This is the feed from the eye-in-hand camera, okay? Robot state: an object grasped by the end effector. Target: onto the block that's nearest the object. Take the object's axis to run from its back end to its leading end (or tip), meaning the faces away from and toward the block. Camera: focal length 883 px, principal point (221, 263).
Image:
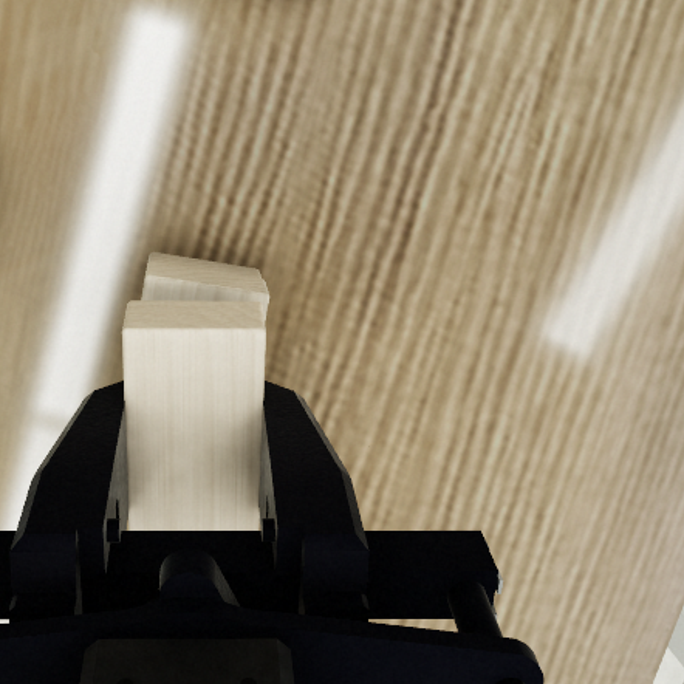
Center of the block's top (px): (187, 406)
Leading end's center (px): (194, 419)
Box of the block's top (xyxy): [106, 273, 272, 530]
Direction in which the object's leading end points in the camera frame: [-0.01, -0.39, 0.92]
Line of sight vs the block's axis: 22.9°
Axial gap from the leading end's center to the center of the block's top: 6.3 mm
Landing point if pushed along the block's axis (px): (194, 407)
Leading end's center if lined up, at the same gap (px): (187, 418)
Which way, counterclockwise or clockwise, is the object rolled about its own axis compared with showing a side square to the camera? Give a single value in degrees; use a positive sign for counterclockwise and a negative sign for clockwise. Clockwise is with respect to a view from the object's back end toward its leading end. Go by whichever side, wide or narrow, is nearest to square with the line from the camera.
1.3
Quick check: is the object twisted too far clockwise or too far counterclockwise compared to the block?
counterclockwise
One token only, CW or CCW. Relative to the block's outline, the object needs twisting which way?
CW
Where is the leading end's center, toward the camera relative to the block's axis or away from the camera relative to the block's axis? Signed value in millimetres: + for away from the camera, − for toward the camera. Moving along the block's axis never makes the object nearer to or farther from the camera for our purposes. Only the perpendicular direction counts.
0.2
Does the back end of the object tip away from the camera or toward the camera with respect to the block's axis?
Away
